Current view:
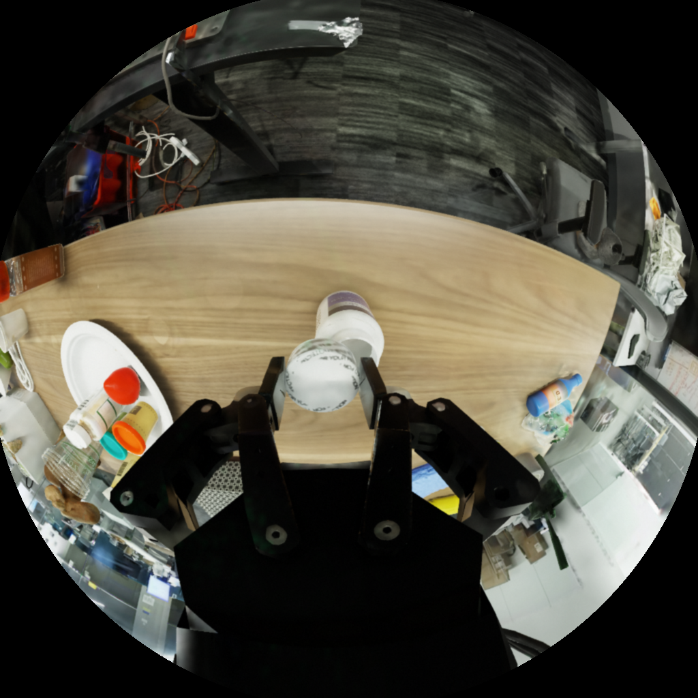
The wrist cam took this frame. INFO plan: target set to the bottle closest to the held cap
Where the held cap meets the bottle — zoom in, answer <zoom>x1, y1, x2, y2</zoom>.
<zoom>220, 270, 390, 440</zoom>
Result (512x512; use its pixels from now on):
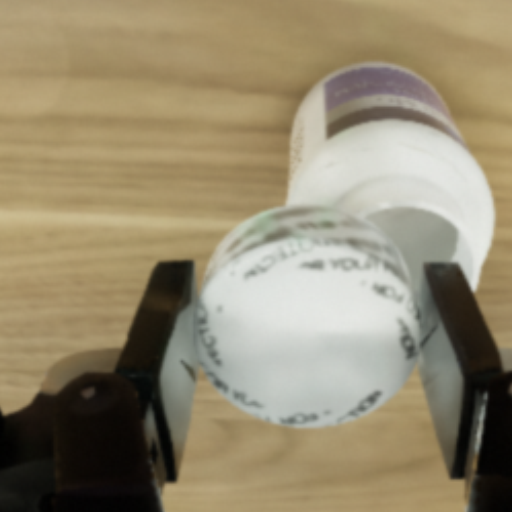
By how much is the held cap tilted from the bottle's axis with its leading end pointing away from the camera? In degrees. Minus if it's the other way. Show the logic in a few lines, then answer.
If it were straight, the held cap would be seen about 31° from end-on
It's seen about 31° from end-on
Its rear end leans 31 - 31 = 0°
Final answer: 0
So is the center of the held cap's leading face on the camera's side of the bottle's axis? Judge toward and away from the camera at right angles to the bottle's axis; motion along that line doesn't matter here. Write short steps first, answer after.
Leading end at (307, 293), bottle at (401, 273)
Gap along the axis ≈ 2.9 mm
Pushed straight on, it lands at (307, 286)
Its miss has a component of 3.2 px away from the camera
Scale that way ≈ 4.48 px/mm
Offset = 3.2 / 4.48 = 0.7 mm
Final answer: No
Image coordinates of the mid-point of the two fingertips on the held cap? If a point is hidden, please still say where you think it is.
(306, 299)
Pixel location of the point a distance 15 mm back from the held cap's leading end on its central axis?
(308, 338)
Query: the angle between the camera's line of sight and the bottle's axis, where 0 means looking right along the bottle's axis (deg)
30°
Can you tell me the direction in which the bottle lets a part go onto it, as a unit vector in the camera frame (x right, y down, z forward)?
[-0.09, -0.45, 0.89]
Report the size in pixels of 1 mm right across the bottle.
5.2
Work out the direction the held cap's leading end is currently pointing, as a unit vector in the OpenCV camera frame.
[-0.10, -0.45, 0.89]
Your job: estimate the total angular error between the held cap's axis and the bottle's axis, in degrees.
1°
